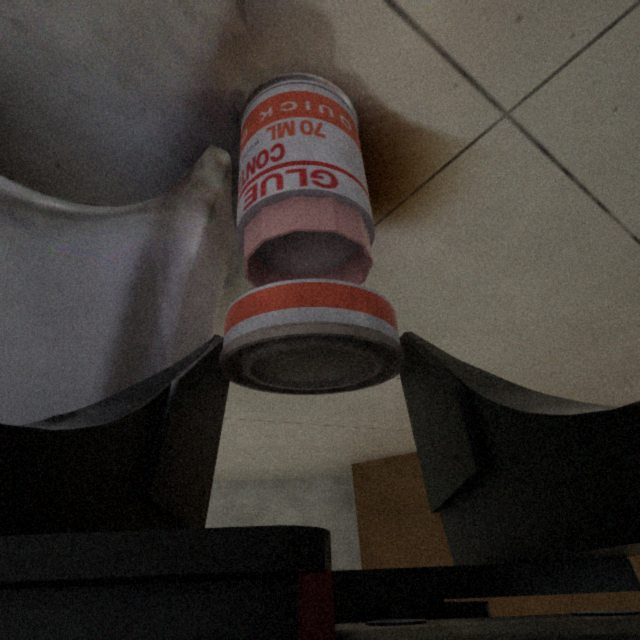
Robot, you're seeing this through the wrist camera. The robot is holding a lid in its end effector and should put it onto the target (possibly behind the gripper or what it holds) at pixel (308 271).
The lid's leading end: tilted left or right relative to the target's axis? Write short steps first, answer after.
Leading end at [311, 323]
20 mm back along its center line: [313, 370]
If it were straight, that would be at [314, 370]
The difference has a component of 1.7 px left
At about 2.61 px/mm, that's 1.7 / 2.61 = 0.7 mm
Its rear end leans asin(0.7 / 20) = 2° that way, so its leading end points right
=> Right

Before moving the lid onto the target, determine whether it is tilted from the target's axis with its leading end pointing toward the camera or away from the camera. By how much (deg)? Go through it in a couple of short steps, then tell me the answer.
If it were straight, the lid would be seen about 64° from end-on
It's seen about 64° from end-on
Its rear end leans 64 - 64 = 0°
=> 0 degrees

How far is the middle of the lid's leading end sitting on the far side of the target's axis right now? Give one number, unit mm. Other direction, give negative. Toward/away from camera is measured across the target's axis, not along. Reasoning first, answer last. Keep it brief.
Leading end at [311, 323], target at [308, 271]
Gap along the axis ≈ 33.5 mm
Pushed straight on, it lands at [307, 256]
Its miss has a component of 14.5 px toward the camera
Scale that way ≈ 1.26 px/mm
Offset = 14.5 / 1.26 = 11.5 mm
=> -11.5

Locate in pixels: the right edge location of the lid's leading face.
[395, 320]

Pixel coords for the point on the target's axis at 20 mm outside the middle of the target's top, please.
[310, 308]
